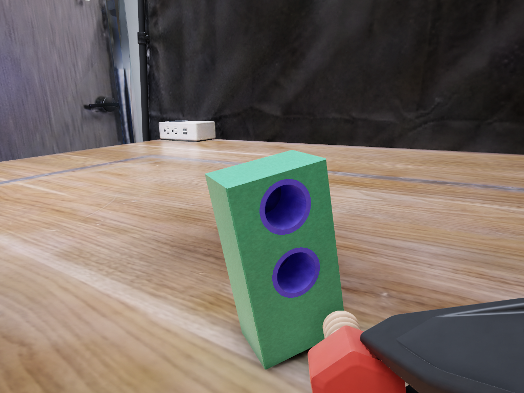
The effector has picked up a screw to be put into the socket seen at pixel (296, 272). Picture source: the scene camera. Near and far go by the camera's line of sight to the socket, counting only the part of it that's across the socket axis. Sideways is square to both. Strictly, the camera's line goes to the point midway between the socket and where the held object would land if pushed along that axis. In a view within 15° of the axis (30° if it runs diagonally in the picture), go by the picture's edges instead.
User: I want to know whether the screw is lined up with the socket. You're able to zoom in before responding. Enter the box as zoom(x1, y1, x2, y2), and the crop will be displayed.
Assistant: zoom(210, 113, 490, 393)
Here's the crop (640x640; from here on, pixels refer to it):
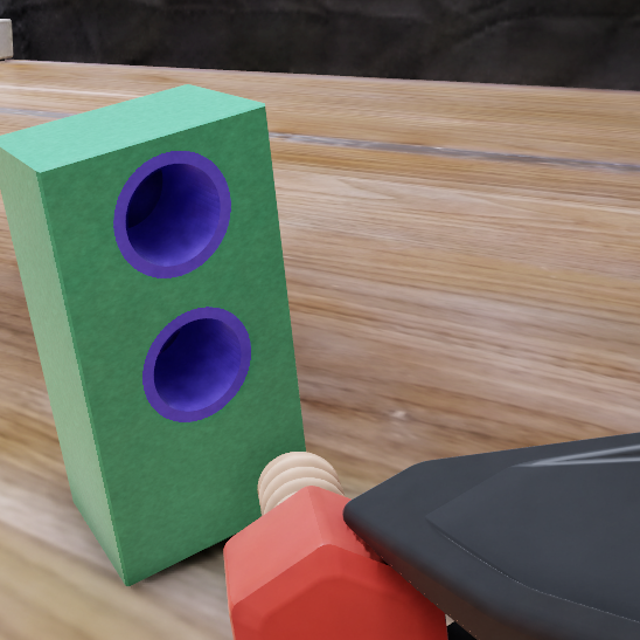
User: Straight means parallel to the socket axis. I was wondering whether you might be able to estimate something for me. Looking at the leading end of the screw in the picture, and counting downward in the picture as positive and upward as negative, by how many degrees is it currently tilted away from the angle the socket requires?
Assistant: -17°
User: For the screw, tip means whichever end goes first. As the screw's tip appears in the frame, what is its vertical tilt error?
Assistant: Tip tilted up
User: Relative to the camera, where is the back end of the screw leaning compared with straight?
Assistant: Toward the camera
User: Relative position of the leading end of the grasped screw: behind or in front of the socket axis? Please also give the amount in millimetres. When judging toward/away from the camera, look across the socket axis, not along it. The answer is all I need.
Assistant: 11.1 mm behind
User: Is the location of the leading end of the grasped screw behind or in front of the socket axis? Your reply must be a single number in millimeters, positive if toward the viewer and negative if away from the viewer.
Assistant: -11.1
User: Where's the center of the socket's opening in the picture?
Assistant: [198, 365]
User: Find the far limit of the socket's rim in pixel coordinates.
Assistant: [226, 391]
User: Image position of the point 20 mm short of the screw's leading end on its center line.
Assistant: [320, 570]
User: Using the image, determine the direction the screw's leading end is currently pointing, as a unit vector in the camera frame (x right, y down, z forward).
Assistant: [0.07, -0.18, 0.98]
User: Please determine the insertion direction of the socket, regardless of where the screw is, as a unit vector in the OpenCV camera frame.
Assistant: [-0.40, -0.23, 0.89]
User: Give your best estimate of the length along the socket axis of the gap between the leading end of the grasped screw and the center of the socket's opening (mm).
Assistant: 22.2
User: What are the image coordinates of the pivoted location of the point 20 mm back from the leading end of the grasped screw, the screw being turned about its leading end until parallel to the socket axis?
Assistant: [390, 571]
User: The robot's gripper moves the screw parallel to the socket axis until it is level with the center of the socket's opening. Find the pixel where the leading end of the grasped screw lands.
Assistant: [222, 415]
